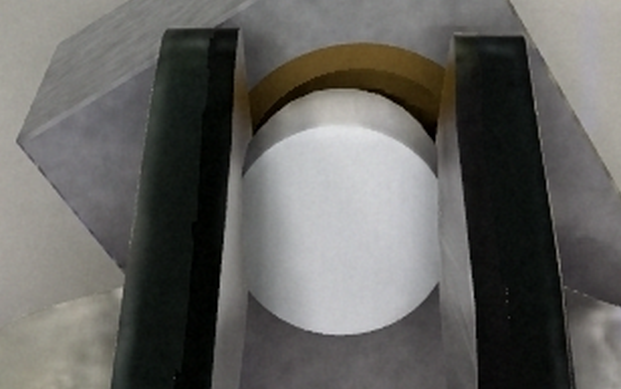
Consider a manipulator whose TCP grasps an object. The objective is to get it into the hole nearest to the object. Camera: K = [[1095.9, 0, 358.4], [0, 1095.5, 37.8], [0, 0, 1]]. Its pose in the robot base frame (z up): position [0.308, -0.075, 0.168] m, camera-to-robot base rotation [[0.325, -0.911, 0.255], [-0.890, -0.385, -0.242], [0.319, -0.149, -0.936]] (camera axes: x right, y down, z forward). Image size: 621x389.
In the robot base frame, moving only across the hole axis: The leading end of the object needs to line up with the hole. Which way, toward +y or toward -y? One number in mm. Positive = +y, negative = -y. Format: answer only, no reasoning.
-1.7

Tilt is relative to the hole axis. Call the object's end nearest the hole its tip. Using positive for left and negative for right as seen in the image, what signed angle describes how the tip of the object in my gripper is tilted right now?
-5°

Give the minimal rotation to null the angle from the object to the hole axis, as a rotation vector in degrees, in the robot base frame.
[8, -4, 5]

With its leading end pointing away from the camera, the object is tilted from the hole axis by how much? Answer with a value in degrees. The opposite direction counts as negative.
8

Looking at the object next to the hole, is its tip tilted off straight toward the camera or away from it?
Its tip is tilted off away from the camera.

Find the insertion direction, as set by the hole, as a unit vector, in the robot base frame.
[0.52, 0.00, -0.86]

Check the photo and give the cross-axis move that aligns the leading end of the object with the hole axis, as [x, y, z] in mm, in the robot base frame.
[0.3, -1.7, 0.2]

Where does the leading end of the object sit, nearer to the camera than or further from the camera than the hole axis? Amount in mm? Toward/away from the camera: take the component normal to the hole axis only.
0.7 mm nearer

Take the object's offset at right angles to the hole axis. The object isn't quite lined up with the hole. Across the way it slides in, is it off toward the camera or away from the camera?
toward
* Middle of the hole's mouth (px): x=356, y=174
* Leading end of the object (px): x=342, y=182
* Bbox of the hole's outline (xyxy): [242, 69, 468, 272]
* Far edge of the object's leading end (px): x=360, y=272
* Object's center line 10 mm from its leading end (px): x=340, y=219
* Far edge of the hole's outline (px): x=376, y=270
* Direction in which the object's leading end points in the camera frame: [0.01, -0.22, 0.97]
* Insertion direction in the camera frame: [-0.11, -0.34, 0.93]
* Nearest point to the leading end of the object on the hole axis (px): x=359, y=185
